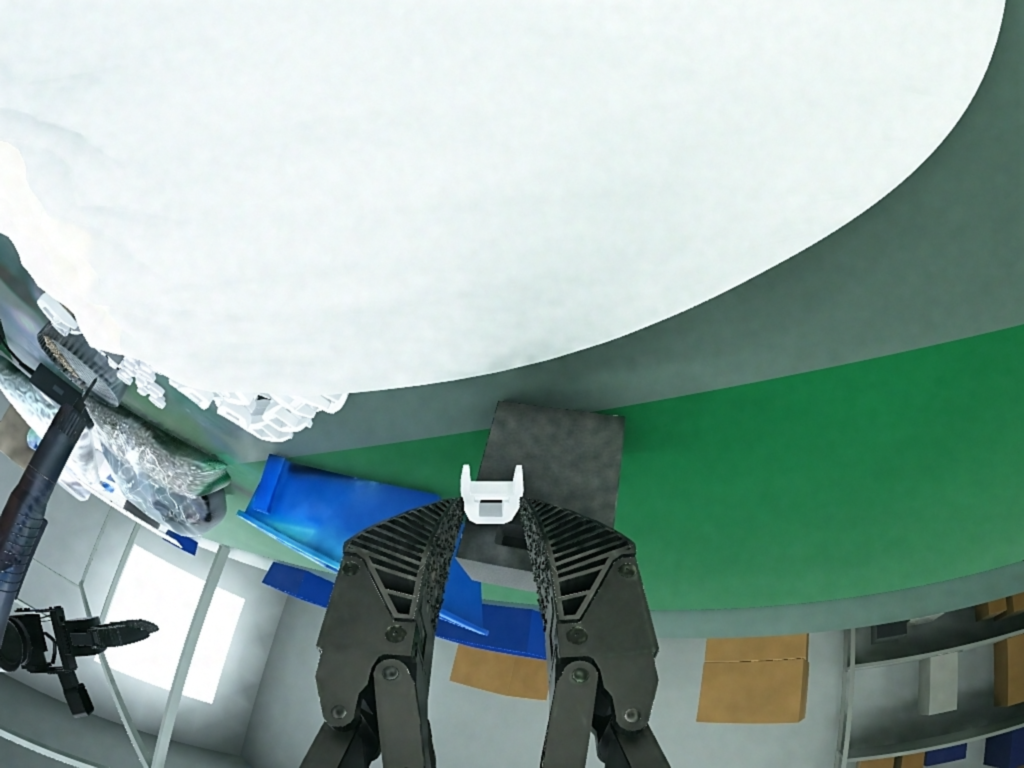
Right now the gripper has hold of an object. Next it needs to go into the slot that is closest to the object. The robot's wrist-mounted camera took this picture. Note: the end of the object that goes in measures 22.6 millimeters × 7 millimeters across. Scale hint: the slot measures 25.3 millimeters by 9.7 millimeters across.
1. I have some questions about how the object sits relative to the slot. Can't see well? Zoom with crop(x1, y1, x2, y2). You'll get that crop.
crop(370, 400, 580, 610)
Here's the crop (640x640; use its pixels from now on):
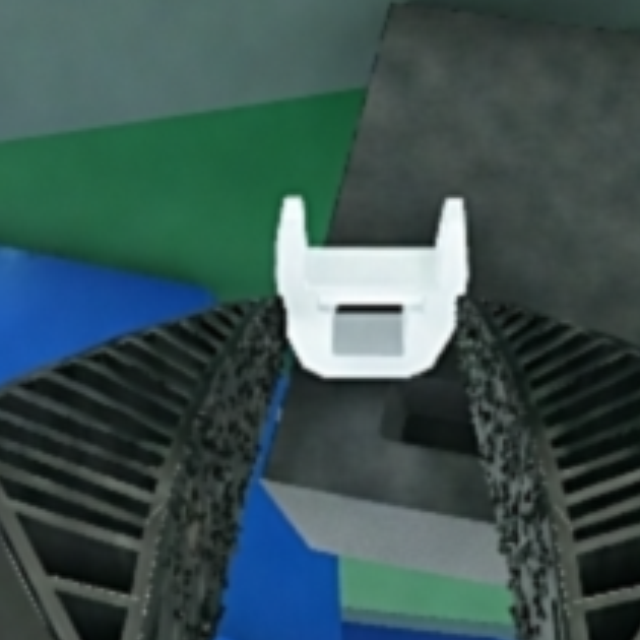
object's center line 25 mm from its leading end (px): (373, 243)
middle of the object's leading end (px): (366, 358)

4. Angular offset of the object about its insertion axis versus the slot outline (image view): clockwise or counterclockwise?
counterclockwise

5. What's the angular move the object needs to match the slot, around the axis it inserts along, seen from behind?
15 degrees clockwise

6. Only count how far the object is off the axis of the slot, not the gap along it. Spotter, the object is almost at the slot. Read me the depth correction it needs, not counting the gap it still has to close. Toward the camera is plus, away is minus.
+12 mm

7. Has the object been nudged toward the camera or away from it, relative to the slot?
Away from it
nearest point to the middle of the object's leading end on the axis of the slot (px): (478, 416)
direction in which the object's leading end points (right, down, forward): [-0.07, 0.76, 0.64]
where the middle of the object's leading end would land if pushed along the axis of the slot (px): (367, 362)

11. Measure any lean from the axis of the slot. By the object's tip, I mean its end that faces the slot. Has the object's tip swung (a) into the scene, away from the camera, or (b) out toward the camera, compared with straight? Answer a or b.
b

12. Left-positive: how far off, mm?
12 mm

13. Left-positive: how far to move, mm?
-12 mm
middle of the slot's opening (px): (479, 420)
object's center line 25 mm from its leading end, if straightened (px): (339, 284)
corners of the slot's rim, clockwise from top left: (393, 370), (581, 401), (568, 471), (376, 438)

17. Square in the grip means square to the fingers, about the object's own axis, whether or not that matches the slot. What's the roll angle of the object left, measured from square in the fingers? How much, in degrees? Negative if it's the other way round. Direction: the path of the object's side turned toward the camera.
-2
